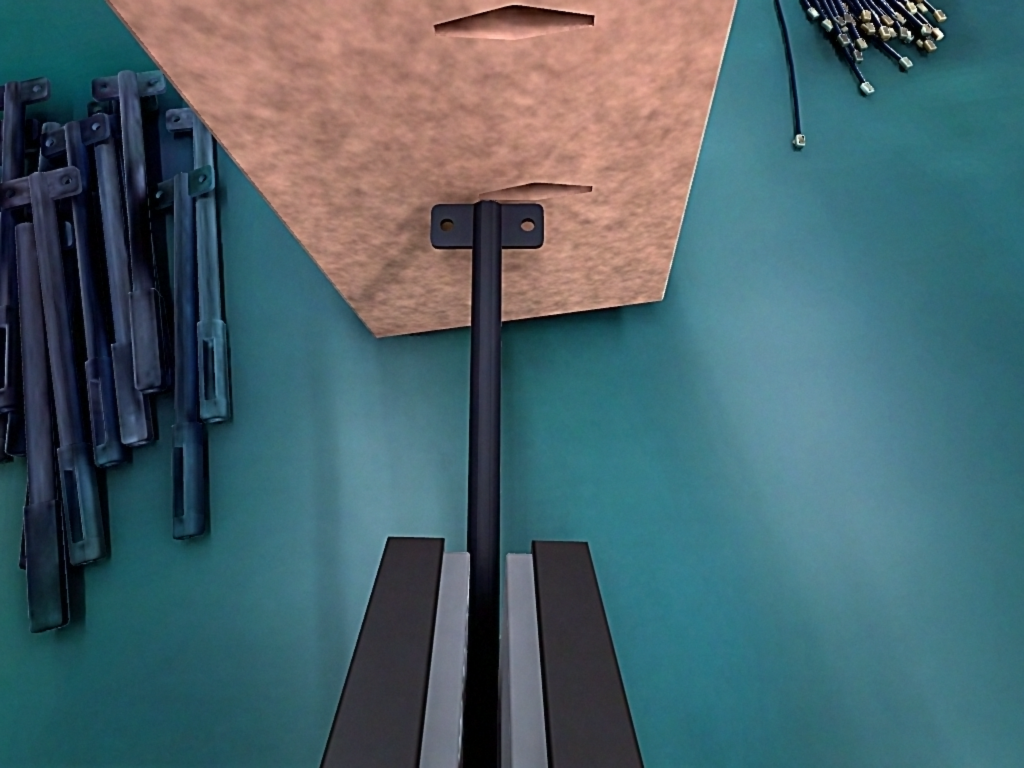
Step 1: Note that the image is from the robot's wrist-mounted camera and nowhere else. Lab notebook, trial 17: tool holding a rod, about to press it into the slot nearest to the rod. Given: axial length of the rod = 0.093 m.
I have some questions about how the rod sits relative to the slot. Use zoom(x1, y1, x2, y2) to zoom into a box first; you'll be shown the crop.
zoom(160, 120, 630, 590)
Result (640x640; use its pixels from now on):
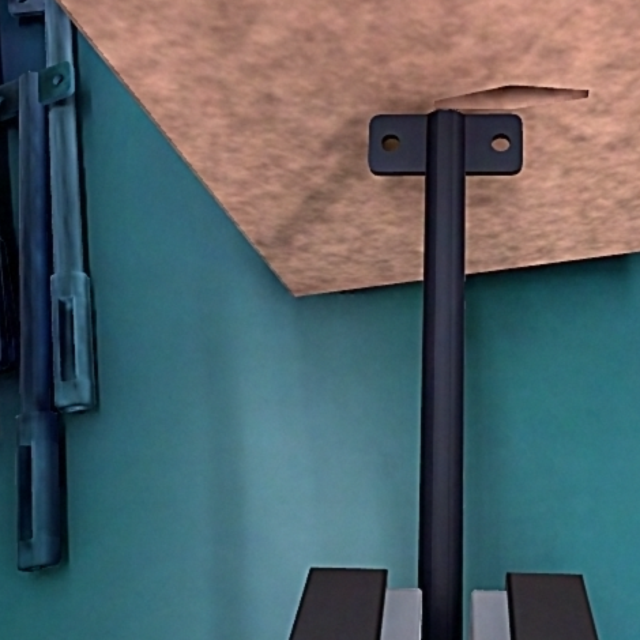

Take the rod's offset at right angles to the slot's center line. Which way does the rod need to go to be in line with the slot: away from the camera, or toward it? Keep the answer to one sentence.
It needs to go away from the camera.

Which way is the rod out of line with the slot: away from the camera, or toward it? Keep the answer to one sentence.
It is out of line toward the camera.

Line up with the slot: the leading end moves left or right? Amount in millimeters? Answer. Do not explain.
Right, 8.0 mm

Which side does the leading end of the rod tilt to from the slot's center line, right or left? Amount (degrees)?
Right, 5°

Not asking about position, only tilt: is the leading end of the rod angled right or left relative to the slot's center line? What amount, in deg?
Right, 5°

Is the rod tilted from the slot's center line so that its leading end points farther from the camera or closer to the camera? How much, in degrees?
Closer, 9°

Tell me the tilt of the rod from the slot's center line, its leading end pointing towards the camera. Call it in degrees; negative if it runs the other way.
9
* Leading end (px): [445, 115]
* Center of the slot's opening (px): [511, 97]
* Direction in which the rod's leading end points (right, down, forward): [0.00, -0.98, 0.21]
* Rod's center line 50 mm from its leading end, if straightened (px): [481, 541]
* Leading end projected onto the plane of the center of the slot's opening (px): [443, 93]
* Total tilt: 10°
